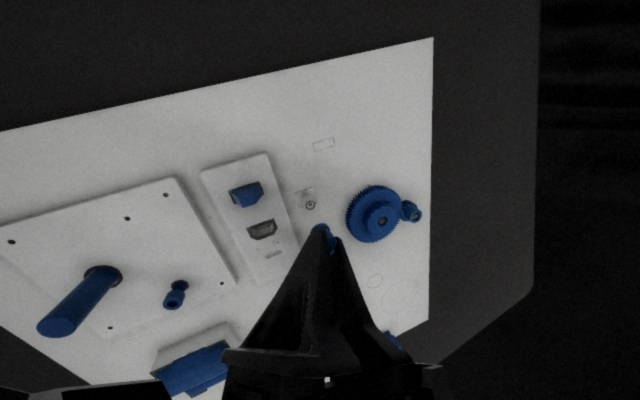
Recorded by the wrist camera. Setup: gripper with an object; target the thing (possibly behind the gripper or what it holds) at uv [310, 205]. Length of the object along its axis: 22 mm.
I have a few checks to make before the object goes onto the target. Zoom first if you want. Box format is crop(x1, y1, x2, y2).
crop(270, 180, 370, 280)
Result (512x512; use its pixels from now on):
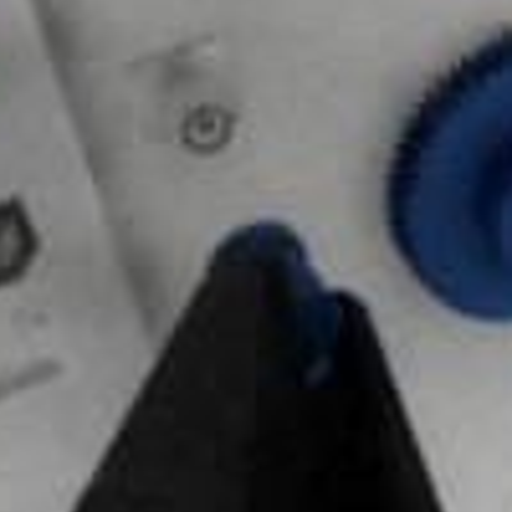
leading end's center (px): (252, 260)
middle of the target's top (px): (208, 131)
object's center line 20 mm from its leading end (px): (312, 359)
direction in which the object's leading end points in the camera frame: [-0.38, -0.50, 0.77]
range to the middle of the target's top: 16.9 cm
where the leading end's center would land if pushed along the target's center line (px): (200, 174)
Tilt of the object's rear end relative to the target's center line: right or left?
right
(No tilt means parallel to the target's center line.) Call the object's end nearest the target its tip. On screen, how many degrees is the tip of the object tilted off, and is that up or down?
10°, up
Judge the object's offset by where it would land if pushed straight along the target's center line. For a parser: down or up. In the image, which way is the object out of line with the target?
down
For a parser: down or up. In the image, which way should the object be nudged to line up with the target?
up
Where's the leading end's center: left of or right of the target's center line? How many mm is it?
left, 1.7 mm
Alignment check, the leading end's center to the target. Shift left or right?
right
